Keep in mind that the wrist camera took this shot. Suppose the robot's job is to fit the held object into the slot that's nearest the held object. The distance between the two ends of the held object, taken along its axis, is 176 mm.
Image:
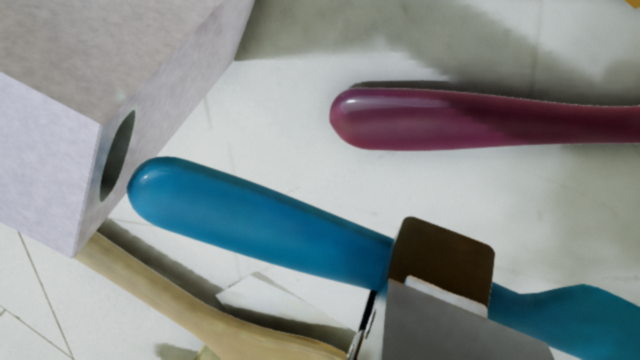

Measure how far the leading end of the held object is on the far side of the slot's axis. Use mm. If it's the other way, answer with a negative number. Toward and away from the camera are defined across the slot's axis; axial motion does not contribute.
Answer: 7.4
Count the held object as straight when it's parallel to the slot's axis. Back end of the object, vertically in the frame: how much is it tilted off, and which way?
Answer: 8°, up
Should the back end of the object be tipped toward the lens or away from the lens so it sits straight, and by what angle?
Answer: Toward the lens, 3°
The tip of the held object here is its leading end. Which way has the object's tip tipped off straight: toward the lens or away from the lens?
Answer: Toward the lens, by 3°.
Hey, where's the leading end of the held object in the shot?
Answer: (129, 181)
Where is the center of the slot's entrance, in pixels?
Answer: (116, 159)
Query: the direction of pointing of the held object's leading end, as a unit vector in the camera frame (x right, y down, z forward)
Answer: [-0.94, -0.34, -0.09]
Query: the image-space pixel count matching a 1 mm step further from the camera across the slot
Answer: 1.1
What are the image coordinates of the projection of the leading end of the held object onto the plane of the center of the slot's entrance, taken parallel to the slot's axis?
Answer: (116, 174)
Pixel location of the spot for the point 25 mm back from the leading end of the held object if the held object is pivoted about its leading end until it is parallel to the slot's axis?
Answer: (224, 231)
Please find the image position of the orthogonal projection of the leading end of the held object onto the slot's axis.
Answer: (129, 166)
